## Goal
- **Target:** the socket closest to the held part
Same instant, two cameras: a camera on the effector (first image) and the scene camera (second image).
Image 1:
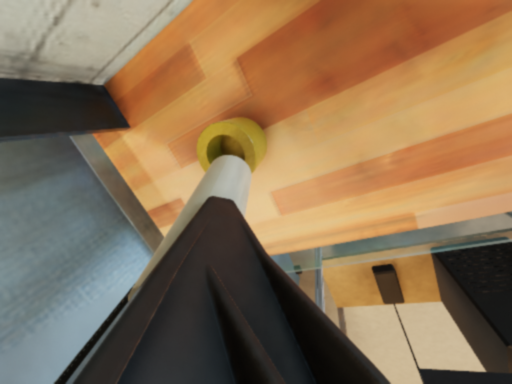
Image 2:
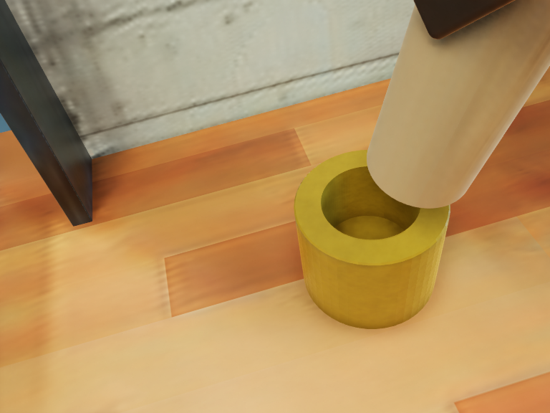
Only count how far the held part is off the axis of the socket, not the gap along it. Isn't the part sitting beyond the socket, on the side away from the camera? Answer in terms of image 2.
No

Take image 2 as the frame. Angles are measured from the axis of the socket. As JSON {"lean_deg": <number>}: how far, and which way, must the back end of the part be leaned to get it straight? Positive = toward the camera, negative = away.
{"lean_deg": -6}

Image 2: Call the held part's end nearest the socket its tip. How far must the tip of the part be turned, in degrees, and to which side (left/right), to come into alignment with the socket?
11 degrees, right

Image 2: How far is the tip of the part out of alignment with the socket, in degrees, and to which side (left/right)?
11 degrees, left

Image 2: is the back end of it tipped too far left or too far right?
right

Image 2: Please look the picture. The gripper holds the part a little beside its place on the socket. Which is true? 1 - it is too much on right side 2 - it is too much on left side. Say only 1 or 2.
1

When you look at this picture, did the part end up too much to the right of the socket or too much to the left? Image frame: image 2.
right
